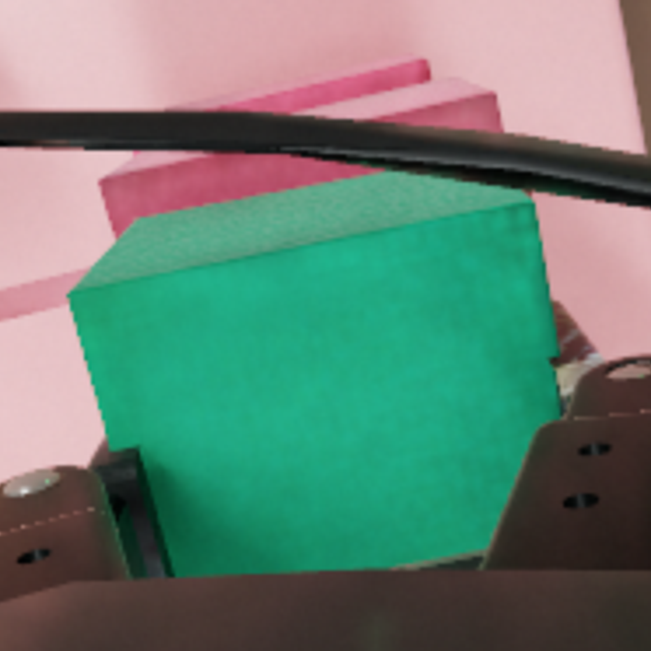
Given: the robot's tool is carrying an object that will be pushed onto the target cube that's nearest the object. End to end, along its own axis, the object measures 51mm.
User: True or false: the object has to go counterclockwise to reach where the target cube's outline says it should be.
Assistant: True.
